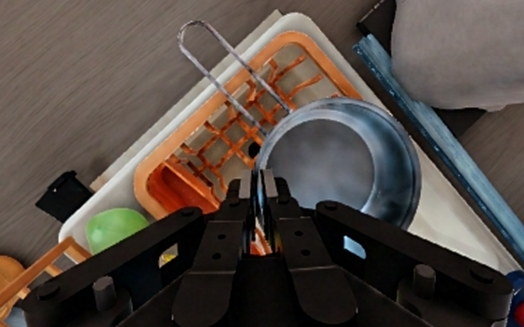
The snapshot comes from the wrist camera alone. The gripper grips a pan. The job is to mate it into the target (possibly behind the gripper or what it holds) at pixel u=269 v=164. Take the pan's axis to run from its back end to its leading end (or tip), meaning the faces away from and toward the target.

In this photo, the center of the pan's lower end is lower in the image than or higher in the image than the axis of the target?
lower
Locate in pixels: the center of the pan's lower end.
(320, 175)
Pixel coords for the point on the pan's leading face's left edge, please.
(256, 177)
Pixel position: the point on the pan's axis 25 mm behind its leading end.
(336, 184)
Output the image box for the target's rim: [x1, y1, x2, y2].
[137, 33, 392, 286]
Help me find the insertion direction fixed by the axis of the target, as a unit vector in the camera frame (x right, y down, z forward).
[-0.09, -0.09, 0.99]
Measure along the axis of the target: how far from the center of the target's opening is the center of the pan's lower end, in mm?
Can't tell exactly when looking along the axis: roughly 0 to 18 mm. A look from the side would help.
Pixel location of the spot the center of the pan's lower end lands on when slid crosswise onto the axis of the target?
(271, 167)
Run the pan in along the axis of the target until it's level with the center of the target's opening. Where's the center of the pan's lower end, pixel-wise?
(316, 172)
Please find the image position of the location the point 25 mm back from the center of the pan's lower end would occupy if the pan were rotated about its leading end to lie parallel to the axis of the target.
(335, 185)
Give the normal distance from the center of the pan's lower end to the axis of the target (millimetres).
33.5 mm
